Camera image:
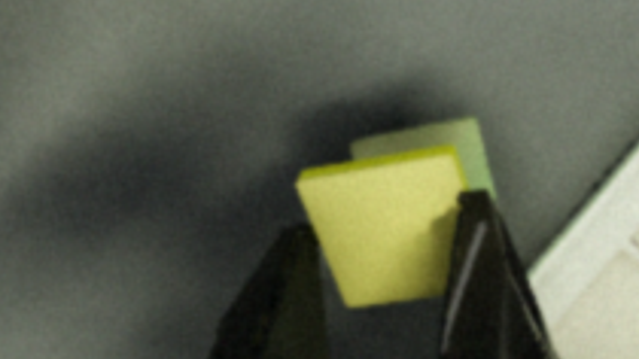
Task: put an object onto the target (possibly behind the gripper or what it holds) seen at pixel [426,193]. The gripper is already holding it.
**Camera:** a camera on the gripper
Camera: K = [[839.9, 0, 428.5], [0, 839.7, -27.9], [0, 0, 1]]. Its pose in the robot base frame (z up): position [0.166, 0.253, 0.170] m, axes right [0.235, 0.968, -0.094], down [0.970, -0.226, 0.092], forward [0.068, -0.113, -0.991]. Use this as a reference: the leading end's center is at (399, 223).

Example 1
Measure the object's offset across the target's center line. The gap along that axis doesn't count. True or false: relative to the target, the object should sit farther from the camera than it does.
True
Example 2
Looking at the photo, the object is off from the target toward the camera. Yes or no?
Yes
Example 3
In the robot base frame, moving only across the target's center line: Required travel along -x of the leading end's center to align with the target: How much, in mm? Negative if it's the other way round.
-6.7
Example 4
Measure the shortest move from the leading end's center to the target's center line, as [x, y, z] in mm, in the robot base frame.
[6.7, -0.1, 0.0]
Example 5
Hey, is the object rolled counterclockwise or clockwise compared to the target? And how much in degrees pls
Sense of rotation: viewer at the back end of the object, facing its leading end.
Counterclockwise, 1.3°
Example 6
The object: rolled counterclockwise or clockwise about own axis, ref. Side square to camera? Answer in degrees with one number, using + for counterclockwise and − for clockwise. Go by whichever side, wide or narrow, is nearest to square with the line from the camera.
29.4
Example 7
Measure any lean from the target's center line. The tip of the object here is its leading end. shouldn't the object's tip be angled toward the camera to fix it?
no
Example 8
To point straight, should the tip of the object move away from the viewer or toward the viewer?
away
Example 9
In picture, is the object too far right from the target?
No
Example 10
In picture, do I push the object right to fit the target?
Yes
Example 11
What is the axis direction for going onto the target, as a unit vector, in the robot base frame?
[0.00, 0.00, -1.00]
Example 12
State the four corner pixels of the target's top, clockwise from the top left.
(348, 144), (475, 117), (506, 243), (379, 268)
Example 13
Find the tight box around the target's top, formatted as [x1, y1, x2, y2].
[348, 117, 506, 268]
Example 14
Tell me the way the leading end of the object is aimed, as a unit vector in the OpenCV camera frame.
[0.14, -0.38, 0.91]
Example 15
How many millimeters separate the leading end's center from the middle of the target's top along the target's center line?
31.9 mm
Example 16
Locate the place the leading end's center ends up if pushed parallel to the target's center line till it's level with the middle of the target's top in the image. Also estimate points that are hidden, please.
(419, 162)
